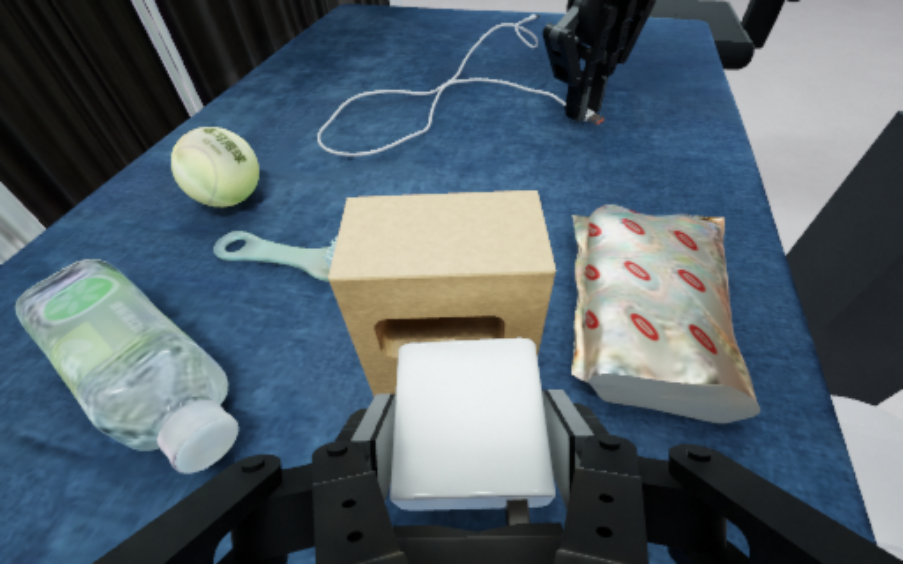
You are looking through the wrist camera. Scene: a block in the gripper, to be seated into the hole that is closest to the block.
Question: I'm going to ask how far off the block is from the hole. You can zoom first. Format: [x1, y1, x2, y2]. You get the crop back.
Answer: [280, 184, 660, 564]
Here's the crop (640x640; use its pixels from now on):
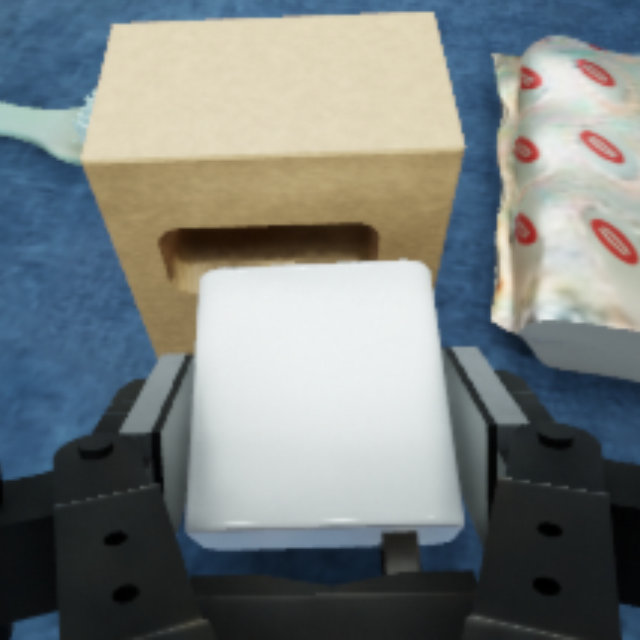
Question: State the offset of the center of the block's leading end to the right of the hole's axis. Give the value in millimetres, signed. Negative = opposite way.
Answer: 10.2
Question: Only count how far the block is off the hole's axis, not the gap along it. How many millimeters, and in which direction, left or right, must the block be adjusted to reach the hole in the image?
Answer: 10.2 mm, left
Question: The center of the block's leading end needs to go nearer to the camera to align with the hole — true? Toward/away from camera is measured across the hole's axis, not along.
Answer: no
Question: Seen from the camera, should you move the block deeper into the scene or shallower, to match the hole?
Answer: Deeper
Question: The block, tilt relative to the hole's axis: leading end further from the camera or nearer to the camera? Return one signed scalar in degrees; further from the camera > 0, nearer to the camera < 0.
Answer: -7
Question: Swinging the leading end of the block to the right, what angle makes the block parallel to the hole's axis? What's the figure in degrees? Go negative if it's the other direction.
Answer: 0
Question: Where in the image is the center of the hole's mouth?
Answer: (270, 260)
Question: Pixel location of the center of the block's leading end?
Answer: (315, 288)
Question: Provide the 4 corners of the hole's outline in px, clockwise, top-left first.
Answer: (153, 229), (381, 221), (374, 287), (173, 293)
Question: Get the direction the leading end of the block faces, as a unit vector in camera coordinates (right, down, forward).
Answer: [-0.02, -0.82, 0.57]
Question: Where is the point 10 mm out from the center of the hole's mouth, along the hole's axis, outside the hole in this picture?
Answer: (270, 296)
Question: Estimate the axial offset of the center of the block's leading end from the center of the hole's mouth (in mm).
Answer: 9.3
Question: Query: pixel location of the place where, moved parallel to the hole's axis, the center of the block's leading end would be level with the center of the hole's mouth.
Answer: (313, 254)
